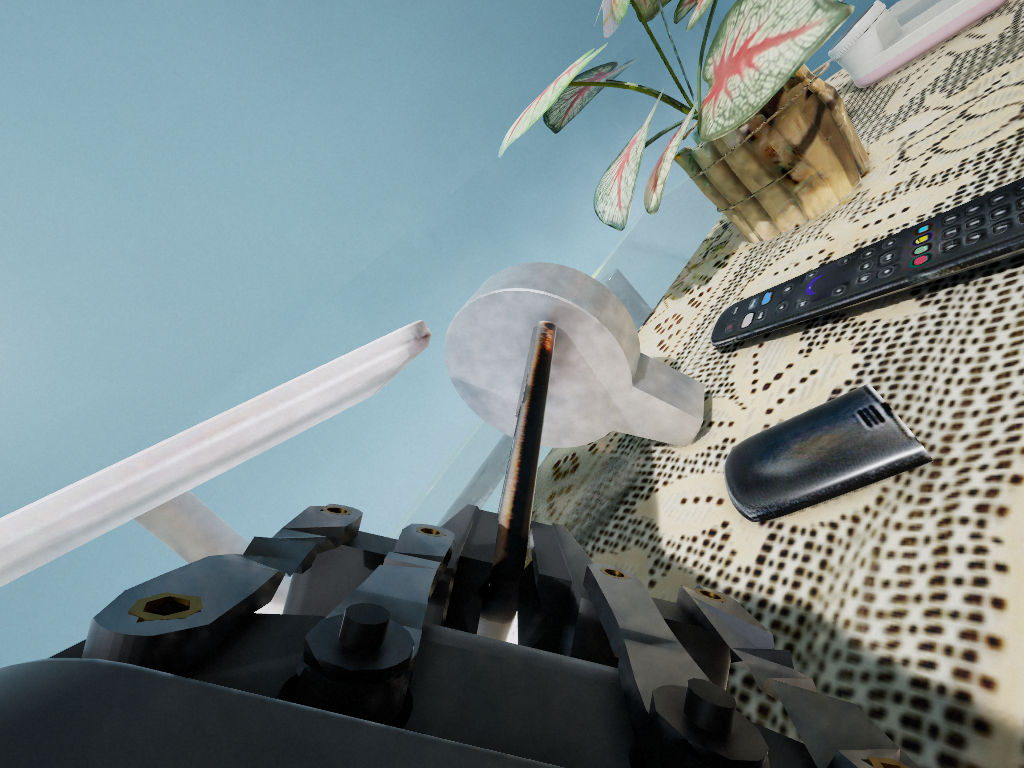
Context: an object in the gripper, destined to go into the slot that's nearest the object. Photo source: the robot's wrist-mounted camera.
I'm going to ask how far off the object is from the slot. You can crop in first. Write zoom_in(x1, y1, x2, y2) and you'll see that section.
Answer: zoom_in(170, 270, 640, 740)
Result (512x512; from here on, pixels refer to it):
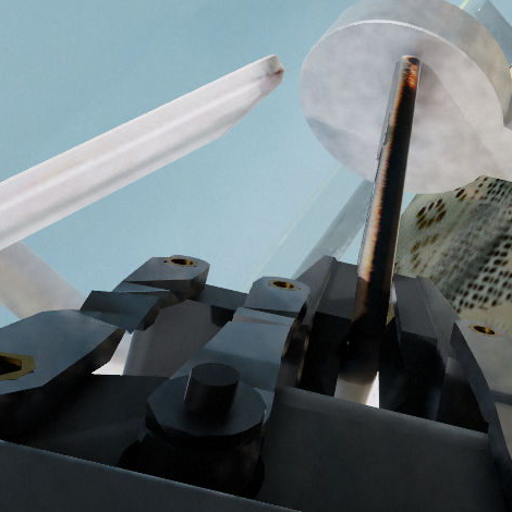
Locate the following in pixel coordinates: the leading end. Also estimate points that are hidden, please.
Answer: [398, 109]
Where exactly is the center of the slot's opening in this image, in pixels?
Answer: [394, 118]
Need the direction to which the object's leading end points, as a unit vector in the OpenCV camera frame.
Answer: [0.15, -0.59, 0.79]
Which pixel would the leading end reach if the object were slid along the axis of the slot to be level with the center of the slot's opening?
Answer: [400, 106]
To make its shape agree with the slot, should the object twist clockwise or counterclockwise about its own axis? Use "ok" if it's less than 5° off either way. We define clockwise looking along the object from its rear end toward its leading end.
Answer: ok
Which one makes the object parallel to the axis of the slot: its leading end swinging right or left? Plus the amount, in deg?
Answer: 9.8° right
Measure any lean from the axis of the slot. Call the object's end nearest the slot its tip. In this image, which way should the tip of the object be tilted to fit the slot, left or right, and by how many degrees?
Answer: Right, 9.8 degrees
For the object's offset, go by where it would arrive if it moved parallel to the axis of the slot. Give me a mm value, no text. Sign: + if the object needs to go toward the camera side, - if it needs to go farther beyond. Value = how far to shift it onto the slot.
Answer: -11
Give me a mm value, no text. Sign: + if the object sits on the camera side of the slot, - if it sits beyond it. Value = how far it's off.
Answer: 11
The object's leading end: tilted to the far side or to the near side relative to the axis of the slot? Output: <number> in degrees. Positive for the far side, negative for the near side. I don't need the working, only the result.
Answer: 7.4
